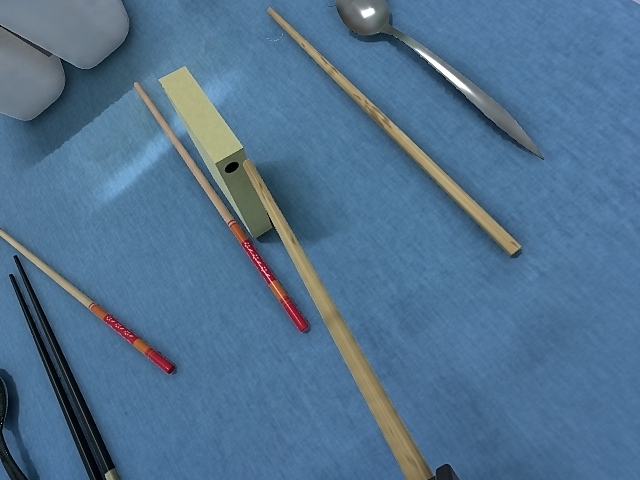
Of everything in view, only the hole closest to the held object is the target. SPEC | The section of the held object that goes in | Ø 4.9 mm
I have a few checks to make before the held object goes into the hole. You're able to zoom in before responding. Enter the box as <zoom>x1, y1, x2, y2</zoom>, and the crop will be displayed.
<zoom>180, 110, 310, 240</zoom>
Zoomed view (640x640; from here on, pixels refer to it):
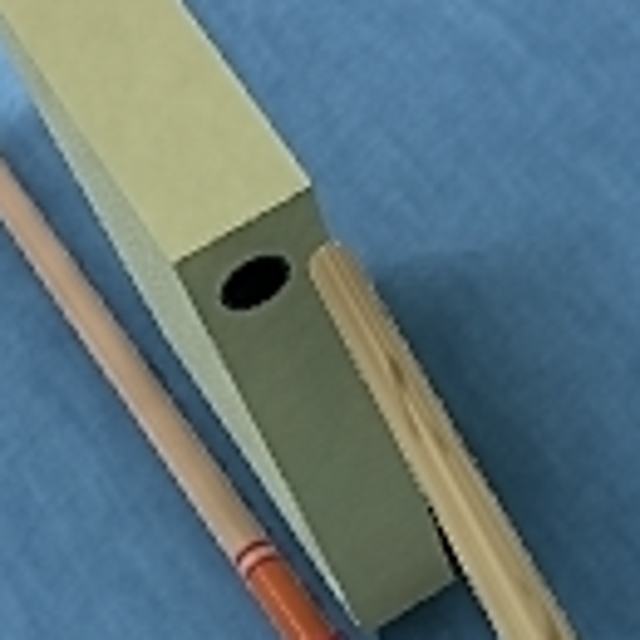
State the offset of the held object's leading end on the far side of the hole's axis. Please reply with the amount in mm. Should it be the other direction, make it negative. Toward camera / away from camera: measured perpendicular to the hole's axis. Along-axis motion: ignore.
-8.8
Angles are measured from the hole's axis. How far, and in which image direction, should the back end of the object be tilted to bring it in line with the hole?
5° to the right
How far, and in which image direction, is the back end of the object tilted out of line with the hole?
5° to the left
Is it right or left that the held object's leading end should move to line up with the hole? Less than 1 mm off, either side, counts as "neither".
left
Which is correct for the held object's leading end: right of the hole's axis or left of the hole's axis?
right
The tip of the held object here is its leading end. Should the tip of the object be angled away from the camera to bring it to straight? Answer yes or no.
no
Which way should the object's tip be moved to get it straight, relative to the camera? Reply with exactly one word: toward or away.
toward
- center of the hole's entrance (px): (255, 283)
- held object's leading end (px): (328, 257)
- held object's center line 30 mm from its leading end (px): (474, 522)
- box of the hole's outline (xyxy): [225, 259, 284, 306]
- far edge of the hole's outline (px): (266, 298)
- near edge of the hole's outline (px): (243, 267)
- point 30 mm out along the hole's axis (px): (428, 535)
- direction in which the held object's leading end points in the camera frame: [-0.46, -0.77, 0.44]
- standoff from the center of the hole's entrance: 7.8 mm
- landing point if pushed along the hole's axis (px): (282, 192)
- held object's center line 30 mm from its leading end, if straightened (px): (518, 525)
